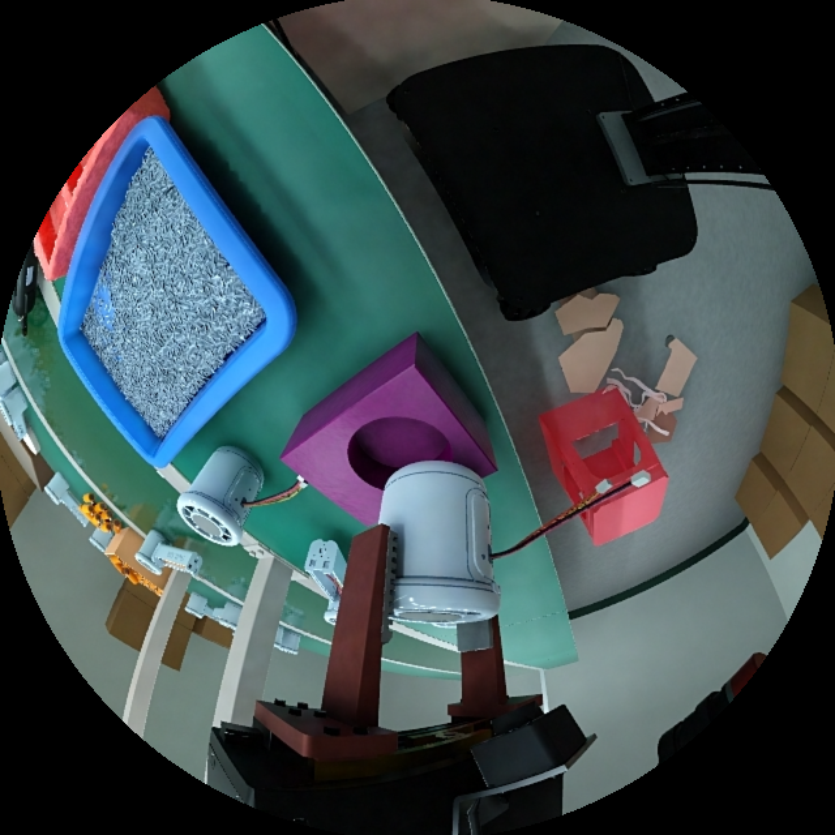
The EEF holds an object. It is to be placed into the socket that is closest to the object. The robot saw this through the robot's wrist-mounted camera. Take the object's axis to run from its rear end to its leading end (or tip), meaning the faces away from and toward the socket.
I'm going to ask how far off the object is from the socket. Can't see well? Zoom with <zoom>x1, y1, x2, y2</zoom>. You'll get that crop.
<zoom>270, 330, 610, 670</zoom>
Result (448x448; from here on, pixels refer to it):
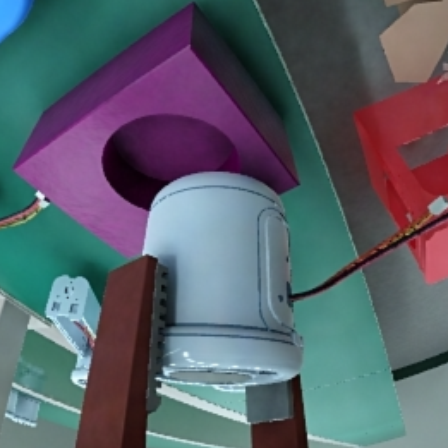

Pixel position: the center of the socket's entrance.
[170, 170]

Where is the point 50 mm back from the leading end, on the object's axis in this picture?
[212, 336]

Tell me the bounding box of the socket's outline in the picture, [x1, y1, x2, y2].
[101, 113, 240, 214]

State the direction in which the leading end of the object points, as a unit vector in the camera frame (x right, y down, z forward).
[0.07, -0.69, 0.72]

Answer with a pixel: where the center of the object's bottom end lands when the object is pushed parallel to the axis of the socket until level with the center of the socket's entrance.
[217, 192]

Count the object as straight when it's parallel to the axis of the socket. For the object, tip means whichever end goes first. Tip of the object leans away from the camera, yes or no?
No

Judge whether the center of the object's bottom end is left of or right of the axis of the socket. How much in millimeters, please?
right, 18.5 mm

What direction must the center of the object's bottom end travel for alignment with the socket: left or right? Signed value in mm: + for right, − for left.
-18.5

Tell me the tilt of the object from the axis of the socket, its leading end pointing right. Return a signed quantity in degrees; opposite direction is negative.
2

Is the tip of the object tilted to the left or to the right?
The tip is tilted to the right.

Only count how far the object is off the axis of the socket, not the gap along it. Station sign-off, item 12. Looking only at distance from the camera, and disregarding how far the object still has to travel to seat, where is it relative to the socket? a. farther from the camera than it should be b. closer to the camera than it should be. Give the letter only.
a

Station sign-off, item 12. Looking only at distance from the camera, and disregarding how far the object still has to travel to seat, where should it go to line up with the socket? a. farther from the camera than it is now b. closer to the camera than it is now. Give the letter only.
b
